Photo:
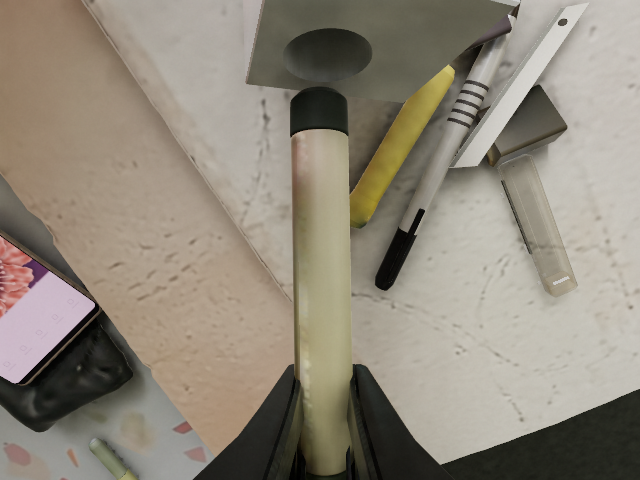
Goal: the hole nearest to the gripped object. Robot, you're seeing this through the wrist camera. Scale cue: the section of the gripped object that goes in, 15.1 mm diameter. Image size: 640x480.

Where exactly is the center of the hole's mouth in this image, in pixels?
[327, 58]
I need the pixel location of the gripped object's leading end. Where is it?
[318, 95]
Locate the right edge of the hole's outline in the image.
[372, 55]
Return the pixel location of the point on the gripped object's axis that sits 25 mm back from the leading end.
[320, 191]
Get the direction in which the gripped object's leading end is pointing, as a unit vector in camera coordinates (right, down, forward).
[-0.02, -1.00, 0.02]
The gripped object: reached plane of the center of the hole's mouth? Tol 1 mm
no
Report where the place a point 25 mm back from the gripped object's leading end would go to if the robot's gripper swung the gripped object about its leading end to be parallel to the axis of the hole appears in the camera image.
[322, 190]
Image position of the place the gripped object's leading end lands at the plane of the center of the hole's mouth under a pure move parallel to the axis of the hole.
[318, 80]
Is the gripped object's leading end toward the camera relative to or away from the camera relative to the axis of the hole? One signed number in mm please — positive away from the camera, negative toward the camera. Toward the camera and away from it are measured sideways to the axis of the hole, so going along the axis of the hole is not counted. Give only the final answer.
+9.3
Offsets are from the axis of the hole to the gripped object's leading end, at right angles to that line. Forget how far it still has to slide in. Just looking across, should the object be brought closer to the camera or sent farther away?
closer
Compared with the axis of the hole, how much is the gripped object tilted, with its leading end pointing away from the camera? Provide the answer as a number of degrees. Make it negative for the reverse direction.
-3
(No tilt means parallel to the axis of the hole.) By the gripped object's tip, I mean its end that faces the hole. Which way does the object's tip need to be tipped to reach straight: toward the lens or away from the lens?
Away from the lens, by 3°.
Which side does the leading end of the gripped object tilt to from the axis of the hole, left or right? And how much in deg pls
right, 1 degree
